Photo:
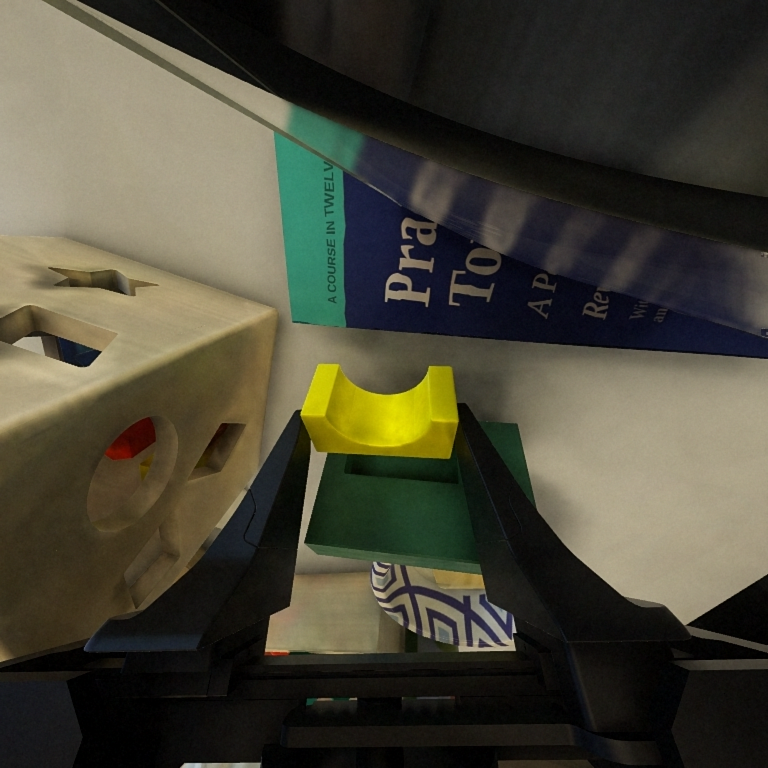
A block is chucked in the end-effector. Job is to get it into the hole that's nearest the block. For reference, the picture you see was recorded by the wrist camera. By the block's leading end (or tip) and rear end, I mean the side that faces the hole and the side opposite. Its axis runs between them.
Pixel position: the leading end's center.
(384, 428)
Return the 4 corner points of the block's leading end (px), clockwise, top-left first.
(329, 402), (445, 406), (450, 459), (315, 453)
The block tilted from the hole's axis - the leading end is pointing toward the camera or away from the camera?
Toward
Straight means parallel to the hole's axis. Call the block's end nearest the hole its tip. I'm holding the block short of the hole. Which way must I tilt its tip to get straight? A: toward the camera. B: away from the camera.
B
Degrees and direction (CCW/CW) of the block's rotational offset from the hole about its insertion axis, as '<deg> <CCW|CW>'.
2 CCW
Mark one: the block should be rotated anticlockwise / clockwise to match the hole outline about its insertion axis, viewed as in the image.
clockwise
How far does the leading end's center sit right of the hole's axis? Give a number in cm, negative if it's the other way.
-0.99
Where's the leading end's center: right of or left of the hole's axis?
Left
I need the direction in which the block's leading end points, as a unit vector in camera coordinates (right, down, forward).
[0.05, 0.69, 0.72]
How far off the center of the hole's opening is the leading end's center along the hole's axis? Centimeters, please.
2.47 cm
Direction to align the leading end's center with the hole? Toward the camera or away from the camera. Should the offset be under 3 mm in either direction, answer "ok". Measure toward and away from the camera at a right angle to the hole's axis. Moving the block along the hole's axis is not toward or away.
ok
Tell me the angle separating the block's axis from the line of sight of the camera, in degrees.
35°
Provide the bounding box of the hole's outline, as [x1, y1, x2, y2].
[343, 422, 464, 484]
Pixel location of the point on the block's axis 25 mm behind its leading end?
(381, 393)
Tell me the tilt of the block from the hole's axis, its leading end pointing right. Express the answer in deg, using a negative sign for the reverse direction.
0
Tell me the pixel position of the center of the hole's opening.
(404, 450)
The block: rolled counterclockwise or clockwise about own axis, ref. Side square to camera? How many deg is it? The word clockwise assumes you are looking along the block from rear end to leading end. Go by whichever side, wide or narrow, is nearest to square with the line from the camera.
Clockwise, 9°
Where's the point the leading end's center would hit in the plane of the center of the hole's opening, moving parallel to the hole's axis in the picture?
(386, 452)
